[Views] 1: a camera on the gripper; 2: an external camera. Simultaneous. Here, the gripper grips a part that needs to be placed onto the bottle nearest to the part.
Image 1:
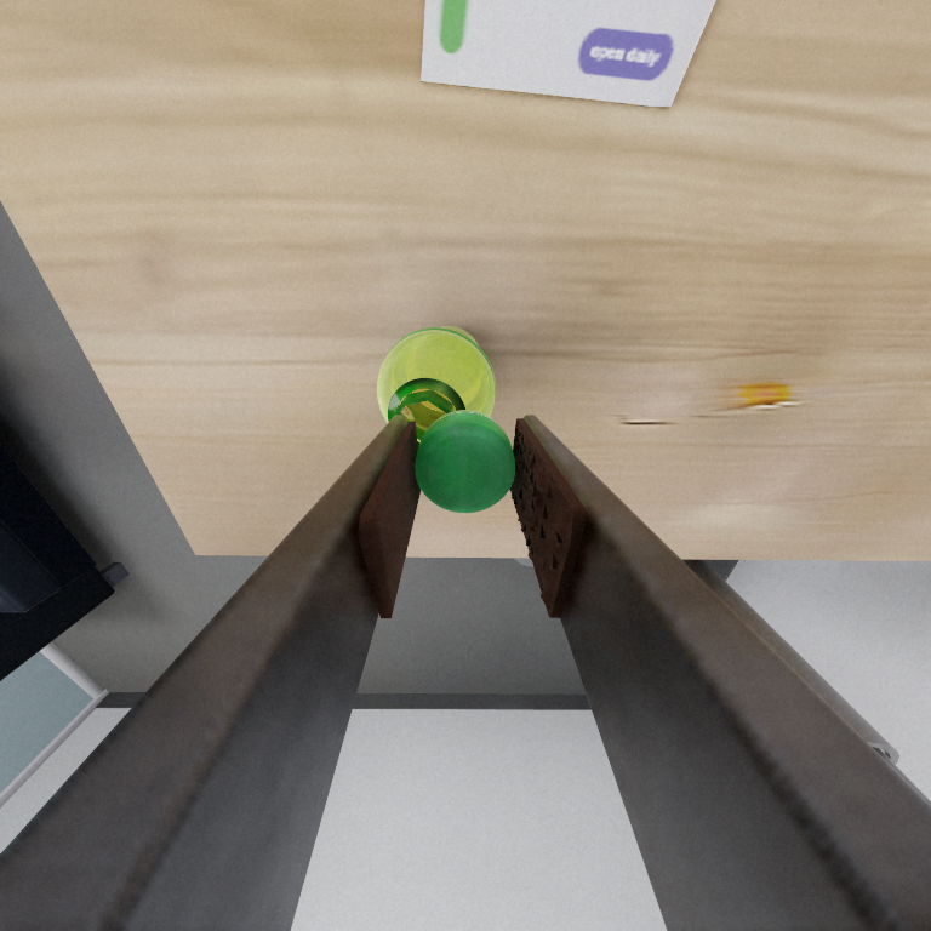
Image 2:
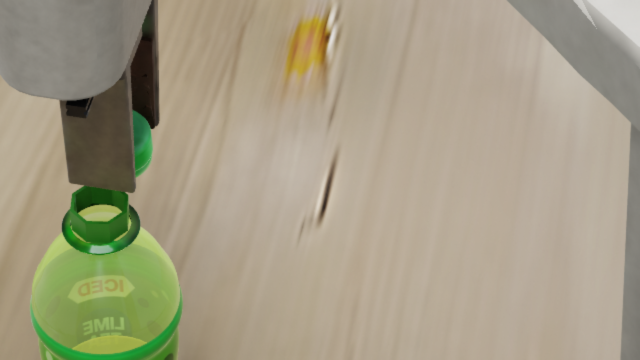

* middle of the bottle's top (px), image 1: (423, 429)
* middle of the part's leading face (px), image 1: (465, 452)
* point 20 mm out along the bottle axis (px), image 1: (414, 452)
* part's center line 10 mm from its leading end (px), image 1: (465, 465)
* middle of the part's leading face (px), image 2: (116, 157)
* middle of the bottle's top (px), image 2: (99, 202)
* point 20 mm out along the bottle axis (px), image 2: (97, 168)
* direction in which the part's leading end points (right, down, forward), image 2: [-0.03, 0.70, 0.72]
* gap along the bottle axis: 12 mm
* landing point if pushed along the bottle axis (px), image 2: (117, 177)
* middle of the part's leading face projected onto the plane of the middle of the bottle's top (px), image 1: (465, 439)

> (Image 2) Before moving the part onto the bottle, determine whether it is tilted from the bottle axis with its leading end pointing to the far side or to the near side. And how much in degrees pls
1° to the near side

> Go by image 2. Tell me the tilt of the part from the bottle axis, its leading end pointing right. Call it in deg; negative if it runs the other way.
1

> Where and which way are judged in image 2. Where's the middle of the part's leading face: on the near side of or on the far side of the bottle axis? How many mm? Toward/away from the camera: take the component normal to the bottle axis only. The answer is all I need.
14 mm to the far side

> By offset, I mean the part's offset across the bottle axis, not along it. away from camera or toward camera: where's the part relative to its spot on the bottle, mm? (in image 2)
away from camera, 14 mm

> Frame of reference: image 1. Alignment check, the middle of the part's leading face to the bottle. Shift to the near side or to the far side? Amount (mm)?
1 mm to the near side
